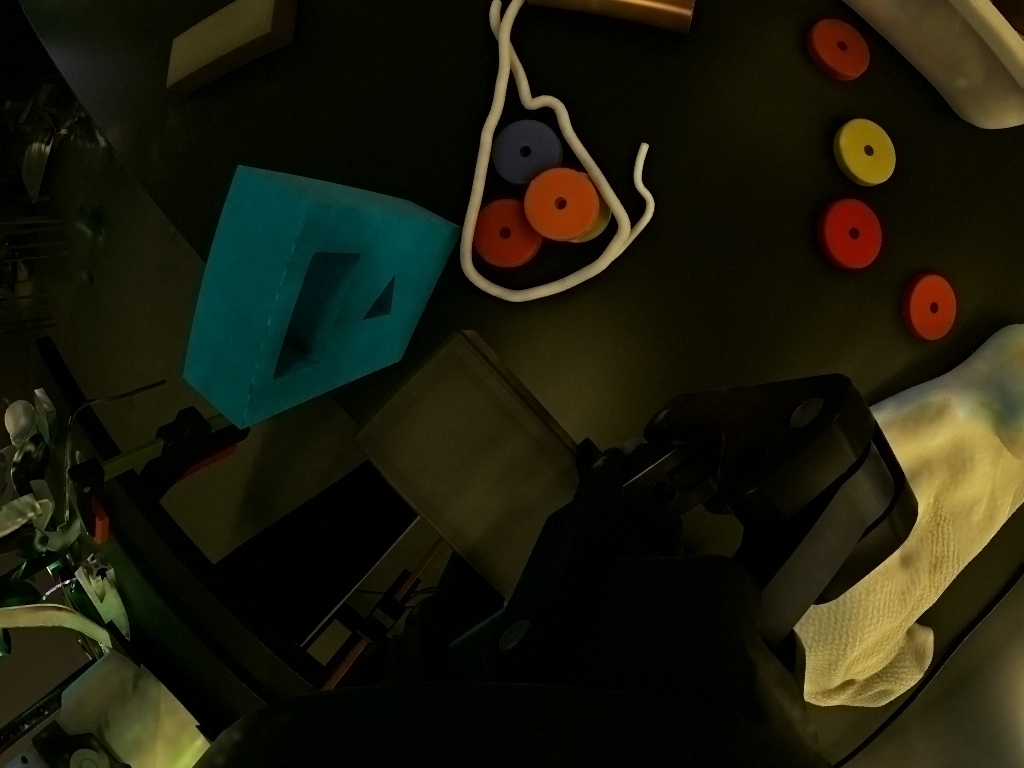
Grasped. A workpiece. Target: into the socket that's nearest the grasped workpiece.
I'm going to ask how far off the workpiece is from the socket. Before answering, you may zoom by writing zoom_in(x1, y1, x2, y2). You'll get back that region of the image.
zoom_in(160, 0, 730, 570)
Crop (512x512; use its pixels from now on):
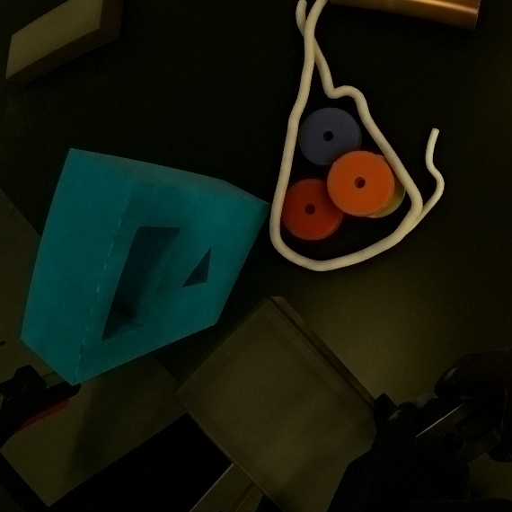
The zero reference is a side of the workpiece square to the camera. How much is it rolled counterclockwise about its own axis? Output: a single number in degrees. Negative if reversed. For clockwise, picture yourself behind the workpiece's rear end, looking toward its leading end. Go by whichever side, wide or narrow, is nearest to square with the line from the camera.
16.2
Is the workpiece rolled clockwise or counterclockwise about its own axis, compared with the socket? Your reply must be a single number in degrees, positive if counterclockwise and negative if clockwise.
-12.9
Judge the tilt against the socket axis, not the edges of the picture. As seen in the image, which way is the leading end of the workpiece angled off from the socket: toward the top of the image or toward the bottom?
top
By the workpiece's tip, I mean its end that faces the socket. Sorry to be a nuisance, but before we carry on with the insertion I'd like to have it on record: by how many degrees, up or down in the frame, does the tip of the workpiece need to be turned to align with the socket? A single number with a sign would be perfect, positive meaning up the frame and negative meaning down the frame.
-15.7°
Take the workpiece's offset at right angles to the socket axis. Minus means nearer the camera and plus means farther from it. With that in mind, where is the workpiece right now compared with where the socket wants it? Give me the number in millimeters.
-7.3 mm
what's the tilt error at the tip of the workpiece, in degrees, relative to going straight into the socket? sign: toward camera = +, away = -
+8.8°
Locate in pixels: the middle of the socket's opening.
[140, 282]
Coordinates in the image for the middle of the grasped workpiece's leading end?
[226, 339]
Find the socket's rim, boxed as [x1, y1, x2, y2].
[100, 226, 181, 341]
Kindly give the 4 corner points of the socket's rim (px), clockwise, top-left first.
[138, 226], [181, 226], [143, 326], [100, 341]
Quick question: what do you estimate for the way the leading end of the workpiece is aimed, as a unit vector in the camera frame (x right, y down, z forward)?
[-0.67, -0.74, -0.02]
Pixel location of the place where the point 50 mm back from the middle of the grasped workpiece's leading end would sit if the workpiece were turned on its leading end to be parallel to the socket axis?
[341, 411]
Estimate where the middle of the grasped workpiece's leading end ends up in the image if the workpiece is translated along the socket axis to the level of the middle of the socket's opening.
[132, 278]
